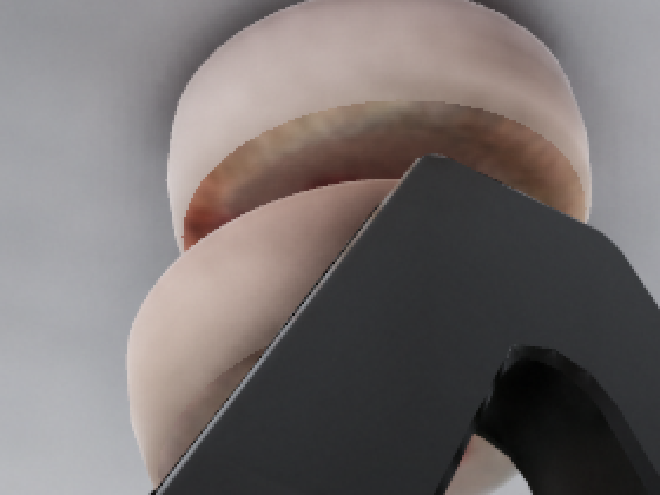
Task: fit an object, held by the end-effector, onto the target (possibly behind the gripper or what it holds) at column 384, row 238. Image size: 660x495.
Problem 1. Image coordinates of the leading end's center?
(330, 305)
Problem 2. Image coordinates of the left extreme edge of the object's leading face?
(125, 355)
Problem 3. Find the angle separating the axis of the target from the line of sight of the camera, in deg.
54°
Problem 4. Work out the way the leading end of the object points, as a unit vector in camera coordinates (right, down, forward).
[-0.21, -0.68, 0.70]
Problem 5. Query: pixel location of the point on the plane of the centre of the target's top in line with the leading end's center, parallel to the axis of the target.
(327, 266)
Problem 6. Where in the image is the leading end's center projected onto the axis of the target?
(389, 278)
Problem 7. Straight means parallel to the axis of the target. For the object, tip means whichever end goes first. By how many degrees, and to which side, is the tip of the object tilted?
10° to the left
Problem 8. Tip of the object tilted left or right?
Left
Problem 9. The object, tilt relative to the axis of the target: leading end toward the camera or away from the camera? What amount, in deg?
Away, 1°
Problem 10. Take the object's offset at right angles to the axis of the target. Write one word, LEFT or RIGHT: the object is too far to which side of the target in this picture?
LEFT
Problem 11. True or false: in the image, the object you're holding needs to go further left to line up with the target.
False
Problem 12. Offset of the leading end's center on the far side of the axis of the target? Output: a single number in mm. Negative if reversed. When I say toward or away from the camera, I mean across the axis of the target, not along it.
2.4
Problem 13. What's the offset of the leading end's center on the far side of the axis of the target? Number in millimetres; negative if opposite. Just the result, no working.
2.4
